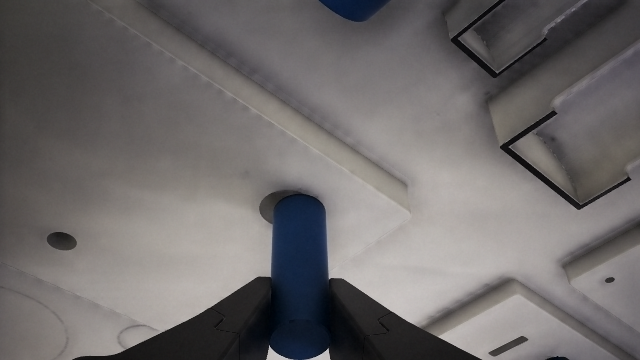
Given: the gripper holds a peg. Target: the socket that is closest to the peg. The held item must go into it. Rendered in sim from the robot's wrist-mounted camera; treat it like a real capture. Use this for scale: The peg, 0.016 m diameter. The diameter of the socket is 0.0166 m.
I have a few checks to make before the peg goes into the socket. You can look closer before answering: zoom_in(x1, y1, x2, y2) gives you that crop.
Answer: zoom_in(180, 90, 450, 360)
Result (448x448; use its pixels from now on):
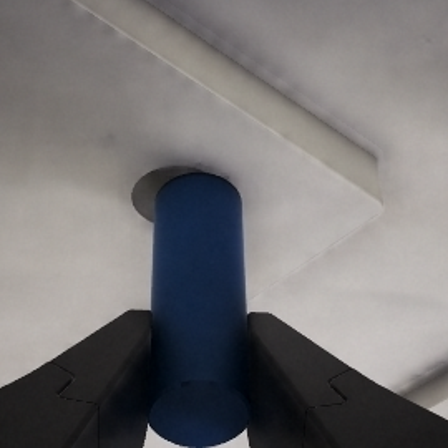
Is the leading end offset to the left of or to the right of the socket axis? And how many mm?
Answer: 3.7 mm right
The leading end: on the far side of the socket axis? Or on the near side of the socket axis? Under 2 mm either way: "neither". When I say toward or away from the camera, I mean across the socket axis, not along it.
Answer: neither
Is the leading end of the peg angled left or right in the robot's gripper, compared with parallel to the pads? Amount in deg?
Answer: 1° left
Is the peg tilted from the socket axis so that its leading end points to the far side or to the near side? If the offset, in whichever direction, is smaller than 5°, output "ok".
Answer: Far side
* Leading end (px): (198, 203)
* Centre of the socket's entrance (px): (177, 198)
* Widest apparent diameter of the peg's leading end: 87 px
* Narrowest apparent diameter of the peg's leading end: 65 px
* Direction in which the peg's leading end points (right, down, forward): [-0.02, -0.63, 0.77]
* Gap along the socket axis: 1.6 mm
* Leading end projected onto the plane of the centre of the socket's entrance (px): (198, 197)
